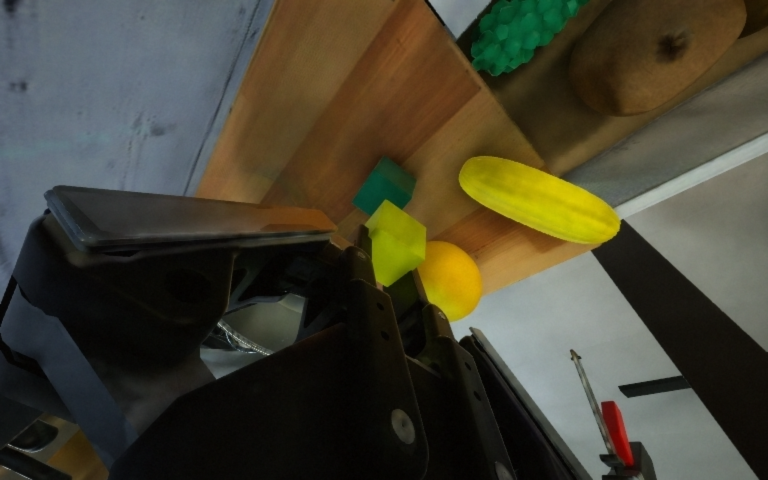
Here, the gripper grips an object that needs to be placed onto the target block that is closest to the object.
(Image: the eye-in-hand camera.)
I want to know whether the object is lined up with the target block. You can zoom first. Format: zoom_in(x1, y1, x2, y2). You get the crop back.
zoom_in(310, 140, 450, 280)
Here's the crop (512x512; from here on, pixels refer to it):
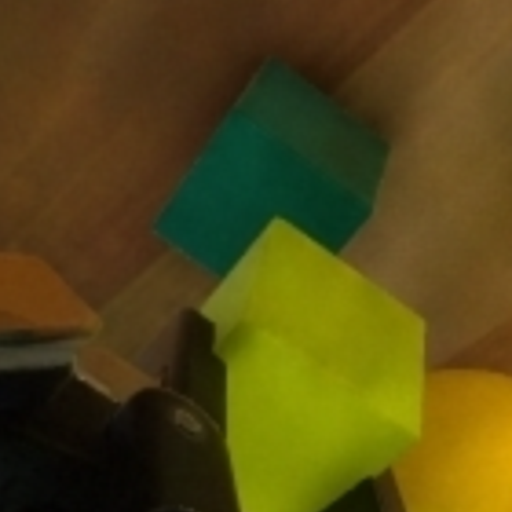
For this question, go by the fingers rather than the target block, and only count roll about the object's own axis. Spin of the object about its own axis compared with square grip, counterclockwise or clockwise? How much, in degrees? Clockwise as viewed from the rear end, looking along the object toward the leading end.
Counterclockwise, 5.0°
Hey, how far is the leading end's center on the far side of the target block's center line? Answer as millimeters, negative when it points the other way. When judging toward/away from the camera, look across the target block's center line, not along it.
4.0
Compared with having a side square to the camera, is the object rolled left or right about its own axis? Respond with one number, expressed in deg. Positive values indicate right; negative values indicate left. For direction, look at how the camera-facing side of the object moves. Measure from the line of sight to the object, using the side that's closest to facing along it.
25.0
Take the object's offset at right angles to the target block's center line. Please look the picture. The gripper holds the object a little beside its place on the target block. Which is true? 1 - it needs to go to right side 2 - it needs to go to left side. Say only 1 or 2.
2
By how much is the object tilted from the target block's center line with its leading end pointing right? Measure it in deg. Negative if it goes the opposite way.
-3.7
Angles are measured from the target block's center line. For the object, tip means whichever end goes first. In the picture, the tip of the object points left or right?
left
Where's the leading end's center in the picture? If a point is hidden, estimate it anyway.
(299, 327)
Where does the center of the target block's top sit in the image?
(257, 222)
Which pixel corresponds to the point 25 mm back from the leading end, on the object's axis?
(276, 425)
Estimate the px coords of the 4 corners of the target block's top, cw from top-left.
(231, 107), (375, 213), (279, 323), (147, 231)
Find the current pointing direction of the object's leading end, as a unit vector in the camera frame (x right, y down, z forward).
[0.15, -0.58, 0.80]
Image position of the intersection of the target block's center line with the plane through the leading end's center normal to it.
(230, 275)
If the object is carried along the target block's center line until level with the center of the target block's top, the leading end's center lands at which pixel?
(319, 271)
